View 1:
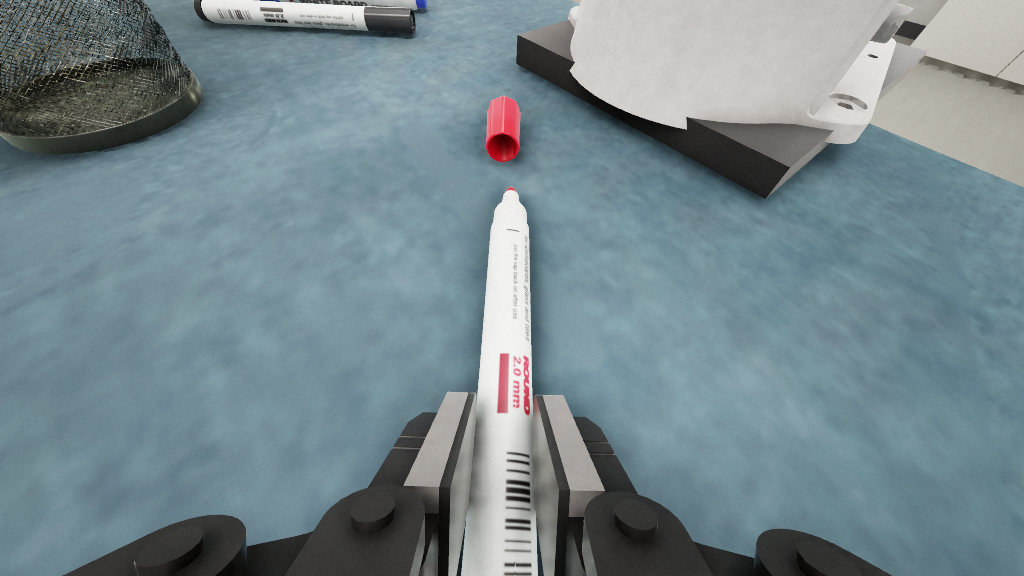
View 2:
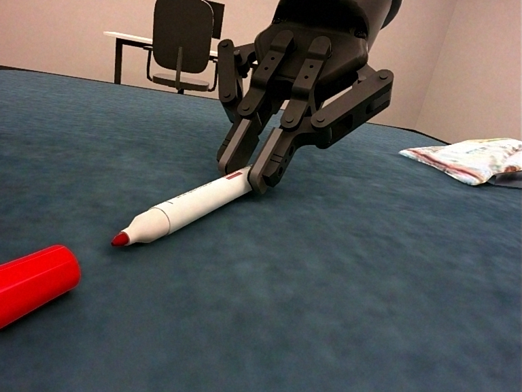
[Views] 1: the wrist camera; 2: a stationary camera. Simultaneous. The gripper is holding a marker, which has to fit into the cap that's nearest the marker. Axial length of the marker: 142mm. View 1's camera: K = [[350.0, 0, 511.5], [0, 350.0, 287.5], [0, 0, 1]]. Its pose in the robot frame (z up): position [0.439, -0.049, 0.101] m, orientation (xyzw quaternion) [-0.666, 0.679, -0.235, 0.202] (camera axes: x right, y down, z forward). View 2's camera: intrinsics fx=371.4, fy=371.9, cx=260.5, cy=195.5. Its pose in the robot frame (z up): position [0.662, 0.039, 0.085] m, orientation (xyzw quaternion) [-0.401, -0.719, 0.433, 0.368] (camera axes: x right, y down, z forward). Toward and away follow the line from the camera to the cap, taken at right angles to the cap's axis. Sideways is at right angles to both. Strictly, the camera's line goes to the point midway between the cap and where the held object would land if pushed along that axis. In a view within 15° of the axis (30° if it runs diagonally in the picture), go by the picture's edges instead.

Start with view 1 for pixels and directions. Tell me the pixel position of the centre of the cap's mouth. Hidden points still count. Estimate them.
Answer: [502, 147]
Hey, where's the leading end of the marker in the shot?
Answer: [511, 187]
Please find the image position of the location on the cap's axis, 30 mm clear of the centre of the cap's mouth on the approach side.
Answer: [501, 189]
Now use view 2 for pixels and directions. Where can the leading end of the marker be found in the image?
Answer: [112, 244]
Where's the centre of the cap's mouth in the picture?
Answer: [64, 266]
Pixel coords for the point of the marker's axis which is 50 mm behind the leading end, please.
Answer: [190, 206]
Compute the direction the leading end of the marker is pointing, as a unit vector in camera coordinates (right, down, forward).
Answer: [-0.46, 0.27, -0.85]
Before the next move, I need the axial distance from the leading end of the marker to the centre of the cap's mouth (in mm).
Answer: 24.4 mm
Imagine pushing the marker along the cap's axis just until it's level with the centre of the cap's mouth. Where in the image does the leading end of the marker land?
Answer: [56, 269]
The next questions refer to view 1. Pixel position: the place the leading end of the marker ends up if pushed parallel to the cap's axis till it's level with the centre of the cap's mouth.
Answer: [511, 154]
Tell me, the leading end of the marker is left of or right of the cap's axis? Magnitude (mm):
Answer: right, 4.2 mm
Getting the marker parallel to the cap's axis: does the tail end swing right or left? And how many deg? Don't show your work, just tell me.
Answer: right, 1°
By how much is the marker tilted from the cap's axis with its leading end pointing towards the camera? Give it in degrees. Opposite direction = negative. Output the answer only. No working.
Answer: -2
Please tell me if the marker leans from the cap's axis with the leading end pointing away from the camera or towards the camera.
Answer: away
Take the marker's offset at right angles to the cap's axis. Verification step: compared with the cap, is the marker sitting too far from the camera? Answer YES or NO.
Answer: YES
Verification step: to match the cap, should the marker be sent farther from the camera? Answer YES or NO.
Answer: NO
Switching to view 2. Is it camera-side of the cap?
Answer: No.
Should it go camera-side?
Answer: Yes.
